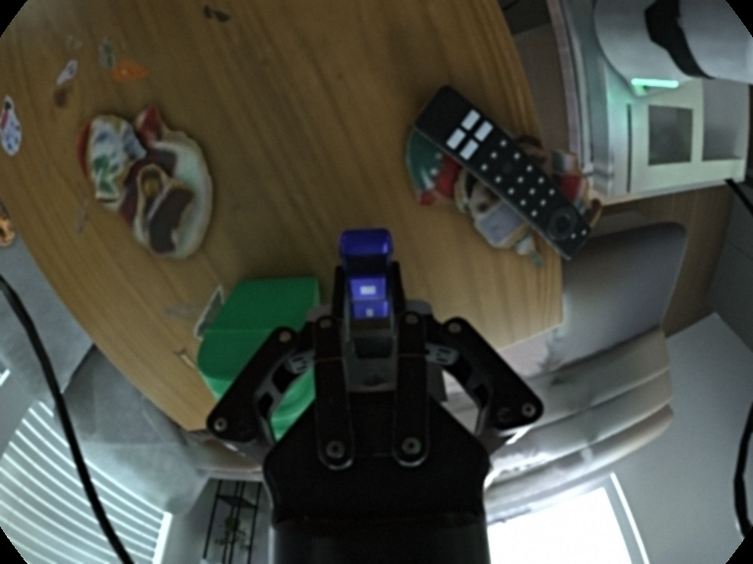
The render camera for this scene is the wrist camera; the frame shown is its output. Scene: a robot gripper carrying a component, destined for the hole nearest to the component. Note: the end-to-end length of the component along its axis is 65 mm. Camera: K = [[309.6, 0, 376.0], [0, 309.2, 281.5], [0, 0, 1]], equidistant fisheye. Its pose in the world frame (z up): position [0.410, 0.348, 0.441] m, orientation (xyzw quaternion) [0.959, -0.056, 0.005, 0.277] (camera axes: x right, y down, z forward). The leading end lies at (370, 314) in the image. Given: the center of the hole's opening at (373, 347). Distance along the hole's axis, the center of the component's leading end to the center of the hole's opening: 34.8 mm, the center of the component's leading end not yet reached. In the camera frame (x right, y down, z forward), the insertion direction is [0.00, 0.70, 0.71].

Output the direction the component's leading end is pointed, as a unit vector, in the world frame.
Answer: [-0.07, -0.97, -0.23]
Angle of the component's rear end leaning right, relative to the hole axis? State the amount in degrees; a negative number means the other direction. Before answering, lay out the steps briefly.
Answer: Leading end at (370, 314)
50 mm back along its center line: (366, 254)
If it were straight, that would be at (368, 254)
The difference has a component of 2.3 px left
At about 1.94 px/mm, that's 2.3 / 1.94 = 1.2 mm
Its rear end leans asin(1.2 / 50) = 1° that way, so its leading end points right
So: -1
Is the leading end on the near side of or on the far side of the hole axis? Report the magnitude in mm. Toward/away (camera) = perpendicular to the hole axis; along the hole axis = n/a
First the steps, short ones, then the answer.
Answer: Leading end at (370, 314), hole at (373, 347)
Gap along the axis ≈ 34.8 mm
Pushed straight in, it lands at (370, 344)
Its miss has a component of 2.7 px to the far side
Scale that way ≈ 1.16 px/mm
Offset = 2.7 / 1.16 = 2.3 mm
So: 2.3 mm to the far side
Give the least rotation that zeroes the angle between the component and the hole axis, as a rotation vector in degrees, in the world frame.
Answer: [0, 0, -1]
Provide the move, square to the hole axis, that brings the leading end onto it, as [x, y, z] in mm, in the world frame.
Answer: [1.6, -0.7, 2.3]
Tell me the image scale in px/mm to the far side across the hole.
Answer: 1.2
